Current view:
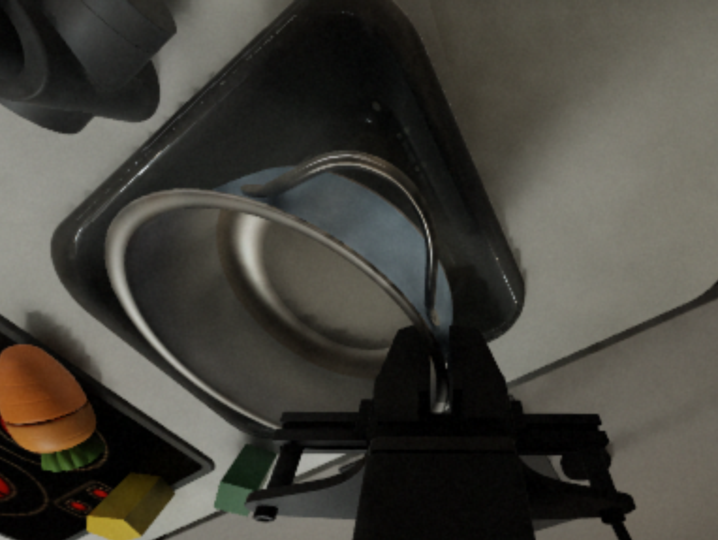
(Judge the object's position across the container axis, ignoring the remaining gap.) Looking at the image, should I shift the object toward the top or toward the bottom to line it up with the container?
Shift it toward the bottom of the image.

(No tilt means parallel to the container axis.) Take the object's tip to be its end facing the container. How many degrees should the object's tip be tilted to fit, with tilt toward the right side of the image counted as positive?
-12°

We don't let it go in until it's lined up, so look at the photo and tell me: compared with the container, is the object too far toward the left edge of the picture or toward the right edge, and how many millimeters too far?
Toward the right edge, 38.9 mm

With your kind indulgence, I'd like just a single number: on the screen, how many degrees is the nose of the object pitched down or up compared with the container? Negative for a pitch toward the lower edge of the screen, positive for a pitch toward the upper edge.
+14°
